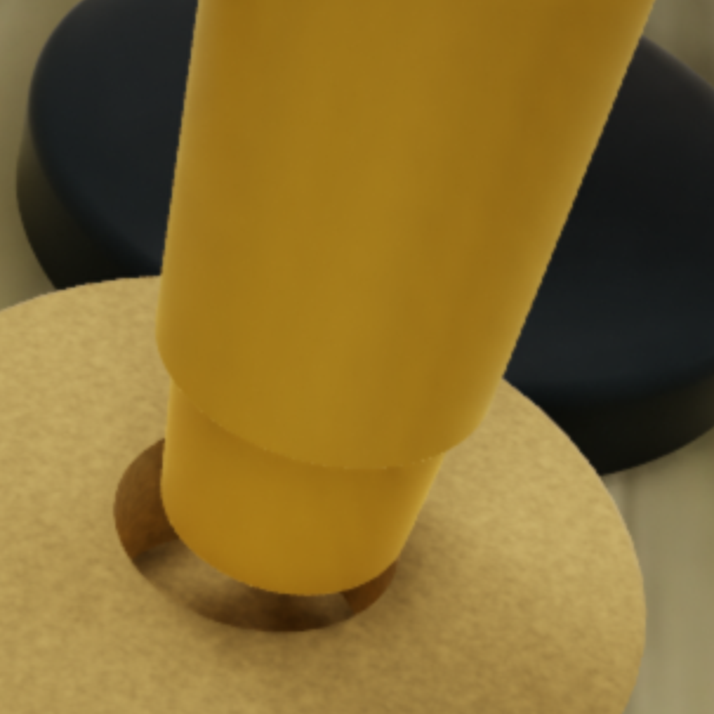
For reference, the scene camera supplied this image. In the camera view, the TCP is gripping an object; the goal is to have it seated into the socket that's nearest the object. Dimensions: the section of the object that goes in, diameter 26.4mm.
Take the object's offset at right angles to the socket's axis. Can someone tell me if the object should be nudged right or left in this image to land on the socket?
It should be nudged left.
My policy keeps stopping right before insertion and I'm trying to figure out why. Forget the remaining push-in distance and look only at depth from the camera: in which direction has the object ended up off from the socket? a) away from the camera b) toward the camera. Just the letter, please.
b
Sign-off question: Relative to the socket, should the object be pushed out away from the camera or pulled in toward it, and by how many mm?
Out away from the camera, 1 mm
